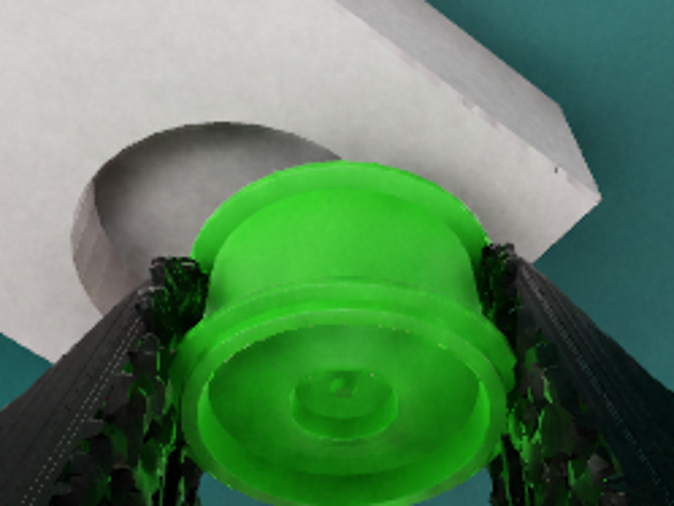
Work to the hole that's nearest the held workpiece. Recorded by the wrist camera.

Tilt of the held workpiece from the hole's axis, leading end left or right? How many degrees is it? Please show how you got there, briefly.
Leading end at (342, 279)
20 mm back along its center line: (343, 413)
If it were straight, that would be at (345, 412)
The difference has a component of 1.8 px left
At about 10.53 px/mm, that's 1.8 / 10.53 = 0.2 mm
Its tail end leans asin(0.2 / 20) = 1° that way, so its leading end points right
Final answer: right, 1 degree
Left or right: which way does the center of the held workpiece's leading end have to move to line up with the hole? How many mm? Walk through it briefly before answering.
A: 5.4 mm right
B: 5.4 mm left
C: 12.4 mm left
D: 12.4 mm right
Leading end at (342, 279), hole at (233, 264)
Gap along the axis ≈ 2.4 mm
Pushed straight in, it lands at (341, 265)
Its miss has a component of 108.0 px right
Scale that way ≈ 8.73 px/mm
Offset = 108.0 / 8.73 = 12.4 mm
Final answer: C
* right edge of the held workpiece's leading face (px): (491, 284)
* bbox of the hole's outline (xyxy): [71, 121, 401, 377]
